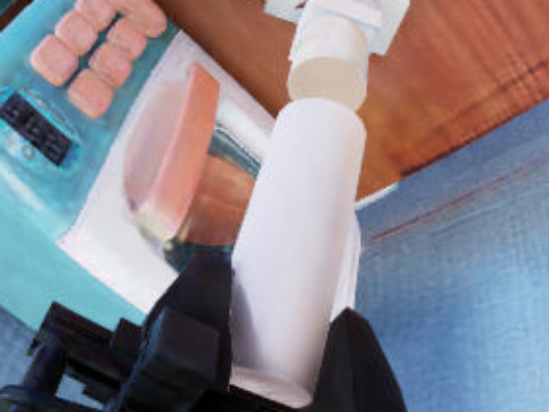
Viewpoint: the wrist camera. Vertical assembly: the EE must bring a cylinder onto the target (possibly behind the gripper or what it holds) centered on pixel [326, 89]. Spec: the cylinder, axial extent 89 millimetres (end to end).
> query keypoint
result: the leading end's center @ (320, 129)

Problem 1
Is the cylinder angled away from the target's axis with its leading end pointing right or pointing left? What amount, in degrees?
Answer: Right, 4°
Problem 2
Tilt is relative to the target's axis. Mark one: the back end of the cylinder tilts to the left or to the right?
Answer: left
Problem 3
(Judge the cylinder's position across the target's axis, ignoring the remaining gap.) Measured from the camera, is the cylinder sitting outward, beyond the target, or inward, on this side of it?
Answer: Inward
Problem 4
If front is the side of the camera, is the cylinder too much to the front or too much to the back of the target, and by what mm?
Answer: Too much to the front, 4.5 mm.
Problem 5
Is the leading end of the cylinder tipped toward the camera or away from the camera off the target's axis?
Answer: Toward
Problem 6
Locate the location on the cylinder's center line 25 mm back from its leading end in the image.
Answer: (305, 189)
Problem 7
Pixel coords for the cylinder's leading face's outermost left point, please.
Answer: (276, 121)
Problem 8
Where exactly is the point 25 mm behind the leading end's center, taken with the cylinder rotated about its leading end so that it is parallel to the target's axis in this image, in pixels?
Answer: (312, 182)
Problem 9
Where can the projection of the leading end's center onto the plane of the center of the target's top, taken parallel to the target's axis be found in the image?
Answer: (328, 79)
